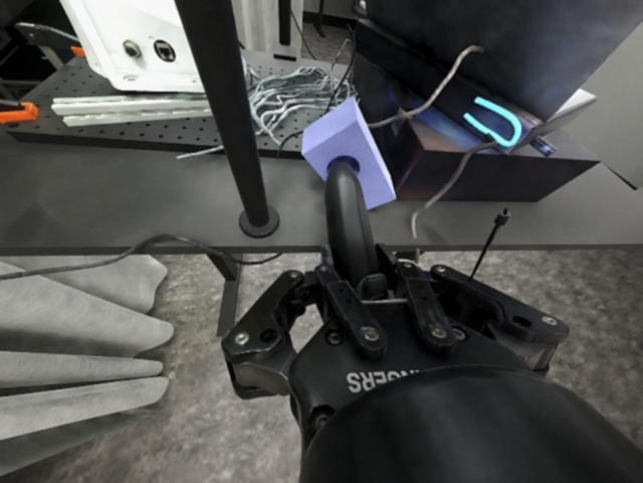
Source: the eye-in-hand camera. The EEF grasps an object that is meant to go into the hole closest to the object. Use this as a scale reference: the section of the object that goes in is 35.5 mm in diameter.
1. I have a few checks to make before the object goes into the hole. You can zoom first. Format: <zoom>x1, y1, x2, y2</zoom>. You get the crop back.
<zoom>250, 140, 420, 310</zoom>
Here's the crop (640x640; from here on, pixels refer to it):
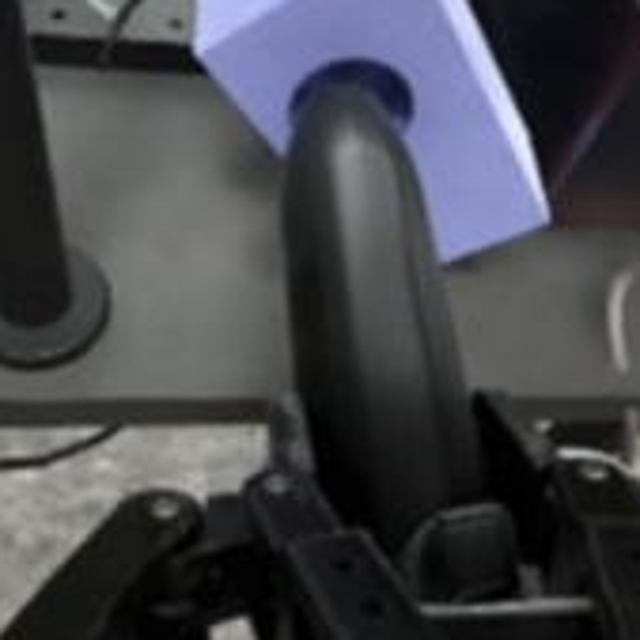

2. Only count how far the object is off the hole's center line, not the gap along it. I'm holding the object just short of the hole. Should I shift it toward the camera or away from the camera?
I should shift it away from the camera.

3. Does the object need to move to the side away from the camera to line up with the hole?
Yes

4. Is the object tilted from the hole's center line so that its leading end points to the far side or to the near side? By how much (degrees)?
Near side, 2°

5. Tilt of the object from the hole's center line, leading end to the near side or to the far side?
Near side

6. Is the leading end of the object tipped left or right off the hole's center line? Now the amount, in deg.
Left, 3°

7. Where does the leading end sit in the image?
x=337, y=117

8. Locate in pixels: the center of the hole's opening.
x=350, y=114

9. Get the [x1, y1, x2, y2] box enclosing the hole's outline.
[287, 58, 413, 162]

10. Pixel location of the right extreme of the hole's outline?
x=414, y=106

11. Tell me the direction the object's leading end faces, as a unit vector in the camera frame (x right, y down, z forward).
[-0.06, -0.86, 0.50]

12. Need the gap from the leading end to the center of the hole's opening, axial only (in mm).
8 mm

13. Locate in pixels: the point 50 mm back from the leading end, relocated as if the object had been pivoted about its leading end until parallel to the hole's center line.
x=347, y=248

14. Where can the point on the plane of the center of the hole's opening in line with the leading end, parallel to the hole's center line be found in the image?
x=336, y=99
